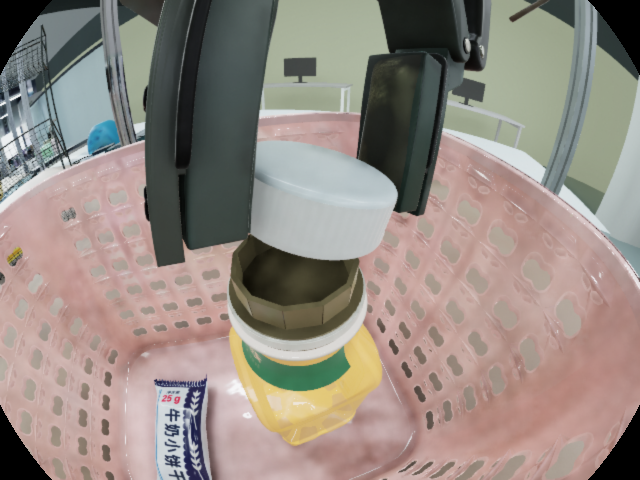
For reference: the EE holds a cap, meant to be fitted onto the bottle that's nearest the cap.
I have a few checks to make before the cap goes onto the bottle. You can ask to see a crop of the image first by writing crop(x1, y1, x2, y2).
crop(210, 130, 440, 360)
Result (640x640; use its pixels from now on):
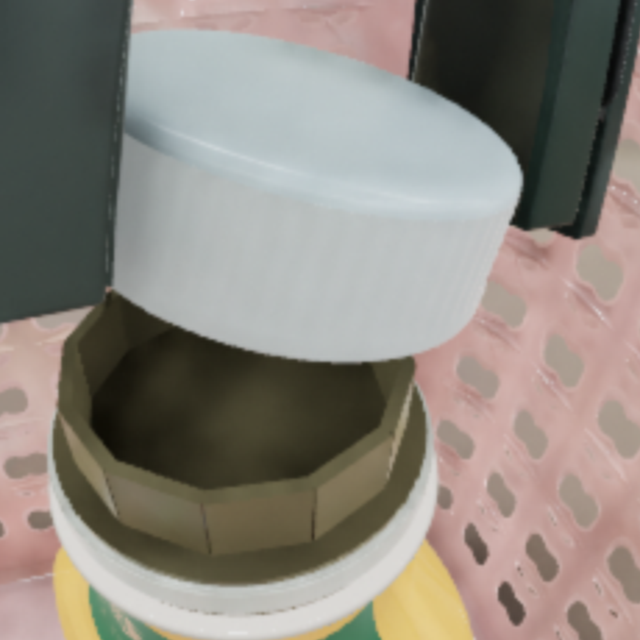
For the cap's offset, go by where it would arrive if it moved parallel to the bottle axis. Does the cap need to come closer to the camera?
Yes.
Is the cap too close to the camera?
No.
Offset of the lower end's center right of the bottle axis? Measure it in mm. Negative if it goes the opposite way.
4
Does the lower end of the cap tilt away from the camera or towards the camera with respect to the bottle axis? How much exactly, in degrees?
4.2° towards
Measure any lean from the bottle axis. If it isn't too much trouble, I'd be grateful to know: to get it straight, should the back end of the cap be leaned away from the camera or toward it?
Toward
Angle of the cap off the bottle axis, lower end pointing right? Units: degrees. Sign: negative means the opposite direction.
-14.4
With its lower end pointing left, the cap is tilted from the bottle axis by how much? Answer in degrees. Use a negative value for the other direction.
14.4
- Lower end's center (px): (275, 224)
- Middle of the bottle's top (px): (233, 353)
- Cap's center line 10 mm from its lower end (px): (302, 122)
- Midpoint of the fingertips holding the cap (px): (289, 258)
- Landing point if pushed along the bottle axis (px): (276, 306)
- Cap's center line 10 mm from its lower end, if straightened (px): (273, 122)
